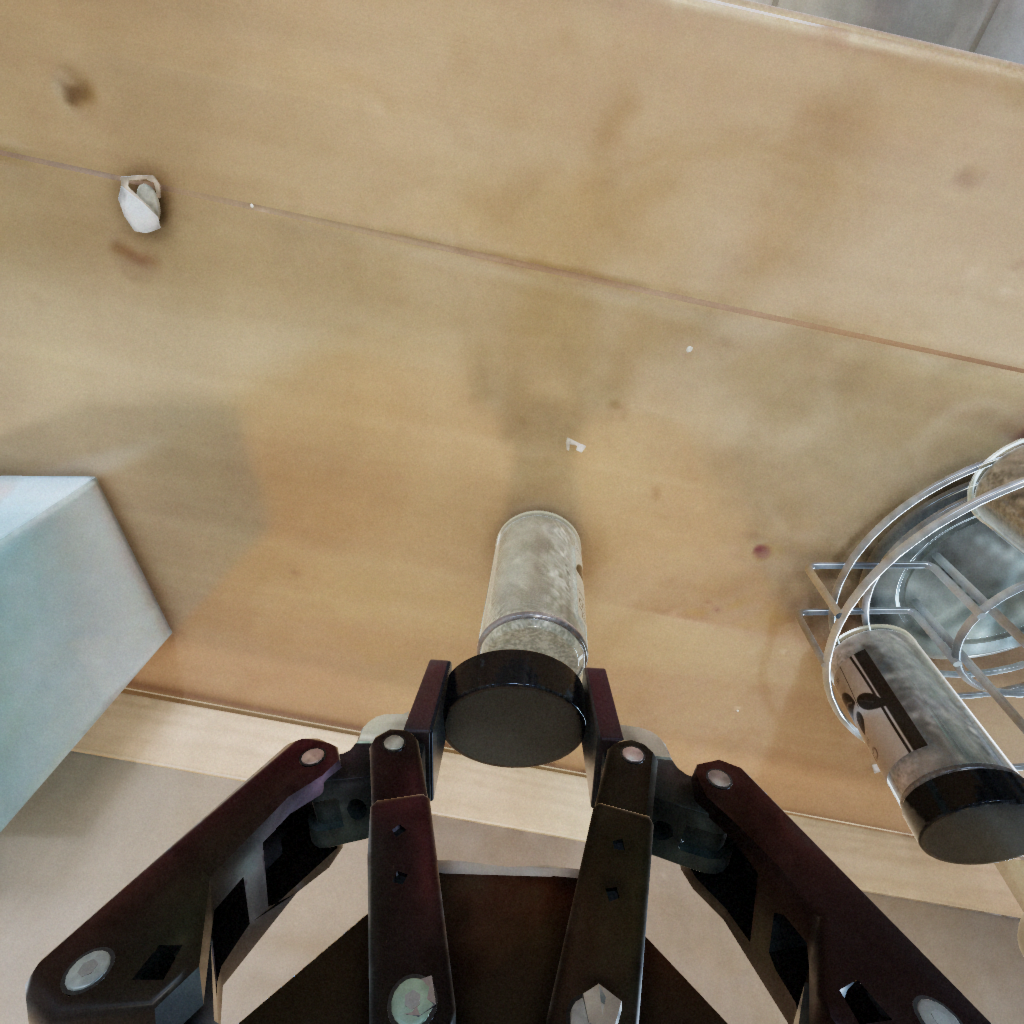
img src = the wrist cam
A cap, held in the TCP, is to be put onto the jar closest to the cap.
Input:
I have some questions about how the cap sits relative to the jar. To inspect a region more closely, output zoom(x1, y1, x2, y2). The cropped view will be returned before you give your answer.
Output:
zoom(370, 520, 680, 830)
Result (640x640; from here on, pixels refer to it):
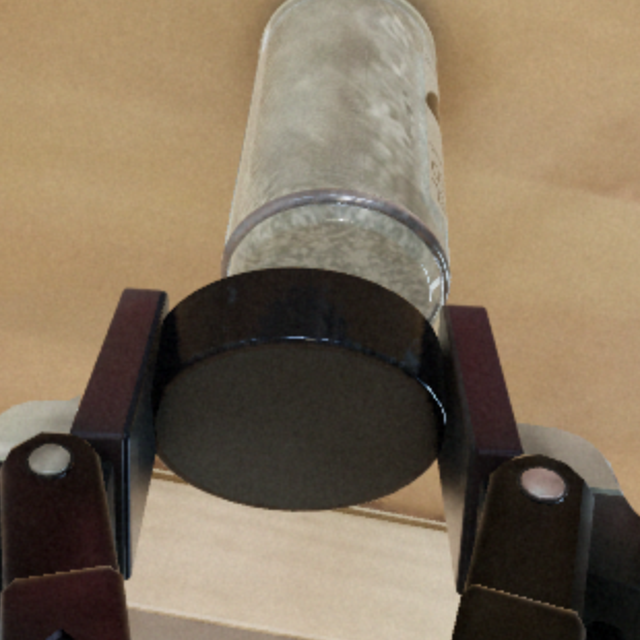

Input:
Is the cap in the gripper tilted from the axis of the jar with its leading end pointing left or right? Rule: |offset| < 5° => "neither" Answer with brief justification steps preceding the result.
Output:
Leading end at (296, 360)
10 mm back along its center line: (295, 419)
If it were straight, that would be at (291, 415)
The difference has a component of 3.8 px right
At about 6.8 px/mm, that's 3.8 / 6.8 = 0.6 mm
Its rear end leans asin(0.6 / 10) = 3° that way, so its leading end points left
Answer: neither

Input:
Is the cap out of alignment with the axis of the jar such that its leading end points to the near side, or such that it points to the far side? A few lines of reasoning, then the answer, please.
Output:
Leading end at (296, 360)
10 mm back along its center line: (295, 419)
If it were straight, that would be at (291, 415)
The difference has a component of 3.6 px to the far side
At about 4.4 px/mm, that's 3.6 / 4.4 = 0.8 mm
Its rear end leans asin(0.8 / 10) = 5° that way, so its leading end points to the near side
Answer: Near side

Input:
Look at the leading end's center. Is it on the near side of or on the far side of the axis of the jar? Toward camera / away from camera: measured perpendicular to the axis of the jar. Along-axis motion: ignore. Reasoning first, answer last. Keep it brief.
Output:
Leading end at (296, 360), jar at (331, 329)
Gap along the axis ≈ 20.4 mm
Pushed straight on, it lands at (305, 263)
Its miss has a component of 63.6 px to the near side
Scale that way ≈ 4.05 px/mm
Offset = 63.6 / 4.05 = 15.7 mm
Answer: Near side

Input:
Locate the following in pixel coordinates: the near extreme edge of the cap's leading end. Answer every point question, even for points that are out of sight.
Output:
(303, 265)

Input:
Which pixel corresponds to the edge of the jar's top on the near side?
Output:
(338, 247)

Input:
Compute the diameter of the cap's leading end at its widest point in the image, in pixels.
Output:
288 px

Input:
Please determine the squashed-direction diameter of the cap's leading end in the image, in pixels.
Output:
175 px

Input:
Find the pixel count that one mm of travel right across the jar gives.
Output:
5.6

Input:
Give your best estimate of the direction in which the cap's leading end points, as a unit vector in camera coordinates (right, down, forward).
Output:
[0.03, -0.59, 0.81]
